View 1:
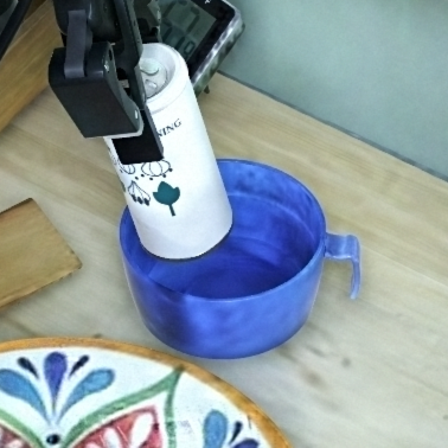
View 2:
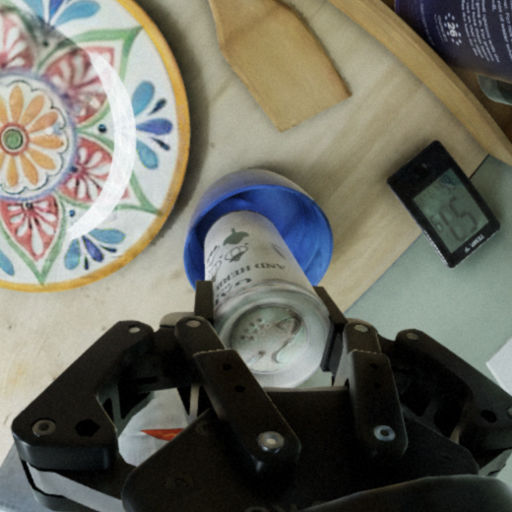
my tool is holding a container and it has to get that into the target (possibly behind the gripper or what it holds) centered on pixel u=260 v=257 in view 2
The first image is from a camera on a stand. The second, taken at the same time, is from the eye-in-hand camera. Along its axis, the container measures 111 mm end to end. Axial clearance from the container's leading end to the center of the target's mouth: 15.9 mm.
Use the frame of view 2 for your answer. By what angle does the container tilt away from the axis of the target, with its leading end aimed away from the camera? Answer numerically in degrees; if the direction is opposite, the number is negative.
11
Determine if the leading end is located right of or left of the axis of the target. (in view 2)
left
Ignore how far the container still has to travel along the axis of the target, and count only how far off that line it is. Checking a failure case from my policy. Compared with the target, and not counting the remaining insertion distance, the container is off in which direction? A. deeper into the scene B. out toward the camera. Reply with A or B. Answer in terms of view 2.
B
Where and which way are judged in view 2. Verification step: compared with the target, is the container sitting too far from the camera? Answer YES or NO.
NO
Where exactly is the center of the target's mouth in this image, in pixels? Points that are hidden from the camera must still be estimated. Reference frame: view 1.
(223, 228)
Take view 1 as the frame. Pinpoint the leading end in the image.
(186, 227)
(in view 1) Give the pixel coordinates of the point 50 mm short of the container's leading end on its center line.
(164, 160)
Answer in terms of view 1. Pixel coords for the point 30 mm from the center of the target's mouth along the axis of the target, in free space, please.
(221, 186)
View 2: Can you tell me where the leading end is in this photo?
(242, 247)
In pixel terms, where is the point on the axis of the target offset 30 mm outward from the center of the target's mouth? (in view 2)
(268, 282)
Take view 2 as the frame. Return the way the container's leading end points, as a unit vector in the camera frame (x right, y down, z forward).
[-0.01, -0.37, 0.93]
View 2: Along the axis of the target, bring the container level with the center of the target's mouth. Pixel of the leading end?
(239, 235)
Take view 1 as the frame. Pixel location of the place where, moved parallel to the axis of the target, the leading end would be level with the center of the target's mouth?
(187, 249)
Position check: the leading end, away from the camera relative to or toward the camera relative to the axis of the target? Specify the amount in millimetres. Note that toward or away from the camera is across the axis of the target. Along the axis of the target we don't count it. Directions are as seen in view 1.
toward, 14.5 mm
